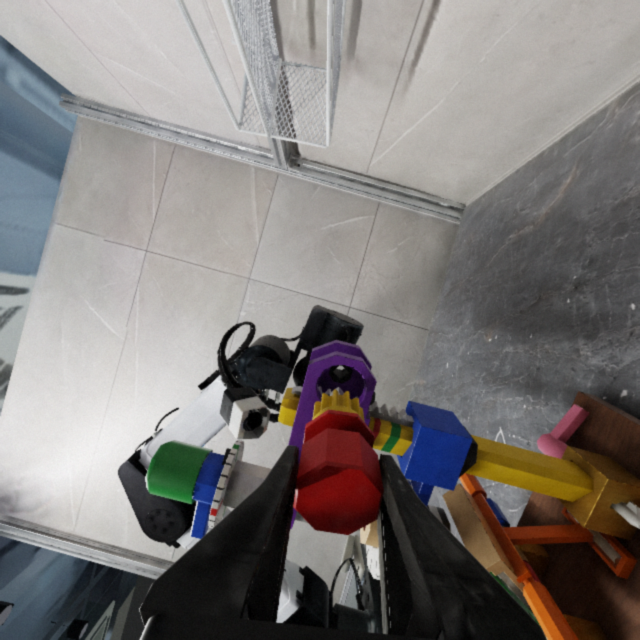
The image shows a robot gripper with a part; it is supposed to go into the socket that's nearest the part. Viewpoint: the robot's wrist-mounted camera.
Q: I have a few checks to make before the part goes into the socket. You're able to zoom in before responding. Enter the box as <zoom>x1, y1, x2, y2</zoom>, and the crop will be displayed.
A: <zoom>280, 340, 380, 440</zoom>
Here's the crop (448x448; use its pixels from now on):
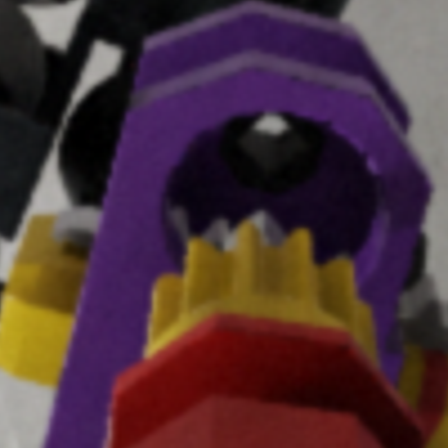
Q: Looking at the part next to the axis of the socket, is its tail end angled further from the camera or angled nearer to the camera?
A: further
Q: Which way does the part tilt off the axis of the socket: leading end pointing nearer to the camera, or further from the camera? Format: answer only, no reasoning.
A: nearer
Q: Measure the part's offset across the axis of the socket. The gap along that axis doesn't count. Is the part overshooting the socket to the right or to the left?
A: left
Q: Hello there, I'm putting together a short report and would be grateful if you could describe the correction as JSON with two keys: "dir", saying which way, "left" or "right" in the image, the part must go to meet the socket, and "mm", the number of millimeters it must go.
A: {"dir": "right", "mm": 1.9}
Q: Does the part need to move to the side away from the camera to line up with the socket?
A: No
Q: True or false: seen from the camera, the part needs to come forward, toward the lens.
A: True
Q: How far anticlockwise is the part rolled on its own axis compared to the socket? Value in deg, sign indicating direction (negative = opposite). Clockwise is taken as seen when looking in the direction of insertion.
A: -7
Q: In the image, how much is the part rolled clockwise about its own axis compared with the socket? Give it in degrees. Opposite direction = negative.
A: 7
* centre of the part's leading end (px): [260, 229]
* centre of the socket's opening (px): [271, 144]
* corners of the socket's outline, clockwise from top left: [235, 143], [272, 109], [308, 145], [271, 179]
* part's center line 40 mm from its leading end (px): [259, 404]
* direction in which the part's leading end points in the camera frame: [0.05, -0.28, 0.96]
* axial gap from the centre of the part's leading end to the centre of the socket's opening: 22.0 mm
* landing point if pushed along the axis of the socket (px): [259, 171]
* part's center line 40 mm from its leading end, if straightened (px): [261, 371]
